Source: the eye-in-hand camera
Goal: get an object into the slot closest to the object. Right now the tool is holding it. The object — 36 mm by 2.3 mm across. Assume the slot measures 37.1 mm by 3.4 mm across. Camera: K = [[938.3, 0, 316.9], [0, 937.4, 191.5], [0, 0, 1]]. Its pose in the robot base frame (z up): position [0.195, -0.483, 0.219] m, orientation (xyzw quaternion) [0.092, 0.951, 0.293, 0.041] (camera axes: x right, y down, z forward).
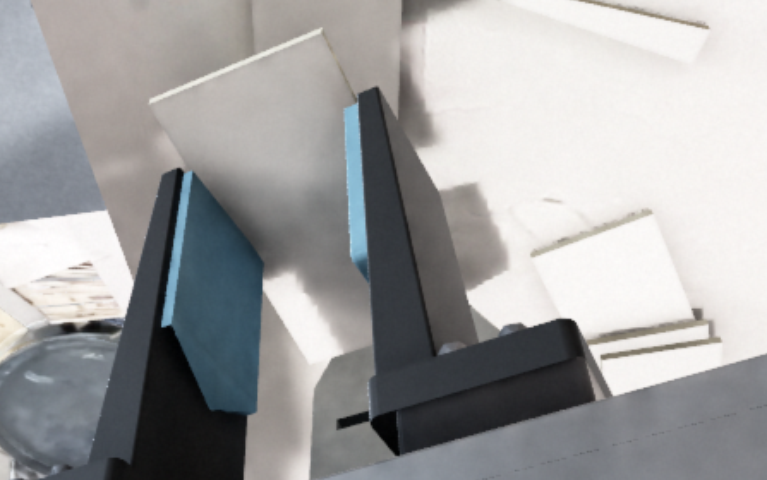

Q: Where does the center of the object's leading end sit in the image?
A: (383, 337)
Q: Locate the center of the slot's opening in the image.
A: (407, 404)
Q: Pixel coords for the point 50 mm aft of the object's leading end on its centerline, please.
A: (285, 160)
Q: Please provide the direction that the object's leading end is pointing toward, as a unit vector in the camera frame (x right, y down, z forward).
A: [0.42, 0.77, 0.48]
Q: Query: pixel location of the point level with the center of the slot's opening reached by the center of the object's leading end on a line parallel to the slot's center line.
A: (424, 410)
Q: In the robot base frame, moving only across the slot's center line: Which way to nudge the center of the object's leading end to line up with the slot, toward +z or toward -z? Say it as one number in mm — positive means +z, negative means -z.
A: -3.3
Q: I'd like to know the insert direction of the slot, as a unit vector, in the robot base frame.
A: [-0.22, 0.98, 0.00]
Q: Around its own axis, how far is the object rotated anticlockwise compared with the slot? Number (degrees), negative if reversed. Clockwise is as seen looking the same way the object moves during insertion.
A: 0
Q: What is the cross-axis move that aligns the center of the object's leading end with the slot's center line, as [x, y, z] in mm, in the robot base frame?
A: [3.8, 0.9, -3.3]
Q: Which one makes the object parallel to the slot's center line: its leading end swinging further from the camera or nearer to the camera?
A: Further
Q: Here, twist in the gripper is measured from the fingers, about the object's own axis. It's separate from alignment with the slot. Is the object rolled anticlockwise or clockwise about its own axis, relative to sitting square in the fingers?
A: Anticlockwise
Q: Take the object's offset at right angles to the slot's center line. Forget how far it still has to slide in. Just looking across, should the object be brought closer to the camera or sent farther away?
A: farther away
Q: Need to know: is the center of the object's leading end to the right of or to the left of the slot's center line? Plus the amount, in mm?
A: Right, 2.6 mm
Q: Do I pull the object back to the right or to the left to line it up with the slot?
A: left
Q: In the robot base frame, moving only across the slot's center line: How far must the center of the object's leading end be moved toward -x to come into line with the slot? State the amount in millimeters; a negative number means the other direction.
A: -3.8
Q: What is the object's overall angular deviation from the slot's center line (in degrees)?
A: 2 degrees
